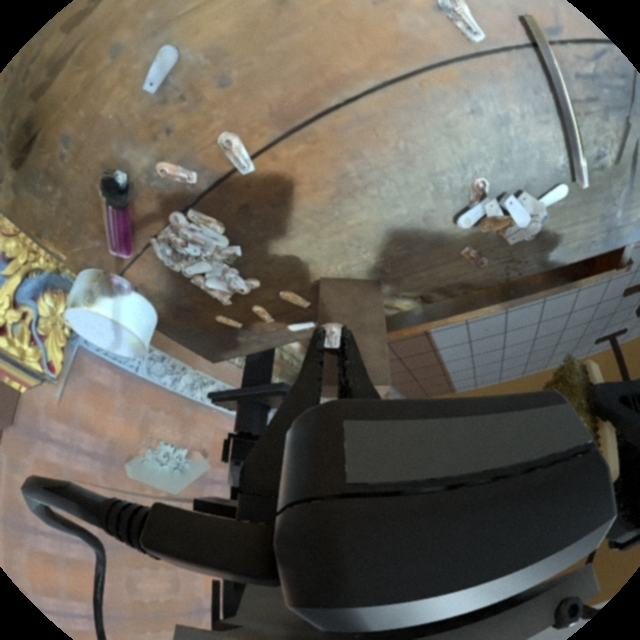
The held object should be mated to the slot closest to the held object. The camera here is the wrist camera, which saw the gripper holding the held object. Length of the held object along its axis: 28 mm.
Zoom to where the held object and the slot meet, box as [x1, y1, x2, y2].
[290, 290, 390, 390]
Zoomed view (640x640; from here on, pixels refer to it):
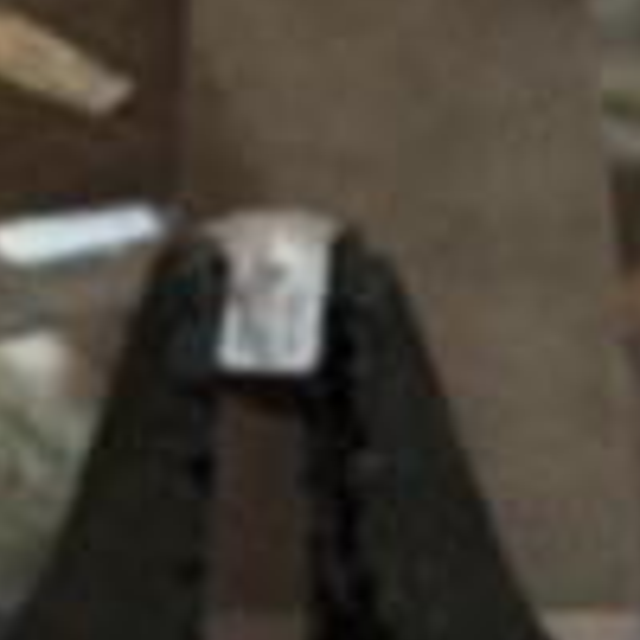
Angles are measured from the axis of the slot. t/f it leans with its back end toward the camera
true
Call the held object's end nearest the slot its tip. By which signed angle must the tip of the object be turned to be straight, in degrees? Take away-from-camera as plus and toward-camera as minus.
-5°
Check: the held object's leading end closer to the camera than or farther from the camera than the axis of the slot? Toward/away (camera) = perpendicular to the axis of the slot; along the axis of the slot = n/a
closer
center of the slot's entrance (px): [284, 394]
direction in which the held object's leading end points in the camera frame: [0.00, 0.46, 0.89]
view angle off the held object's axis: 22°
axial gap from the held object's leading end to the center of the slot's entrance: 24.4 mm
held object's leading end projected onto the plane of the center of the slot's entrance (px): [250, 476]
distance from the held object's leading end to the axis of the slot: 9.6 mm
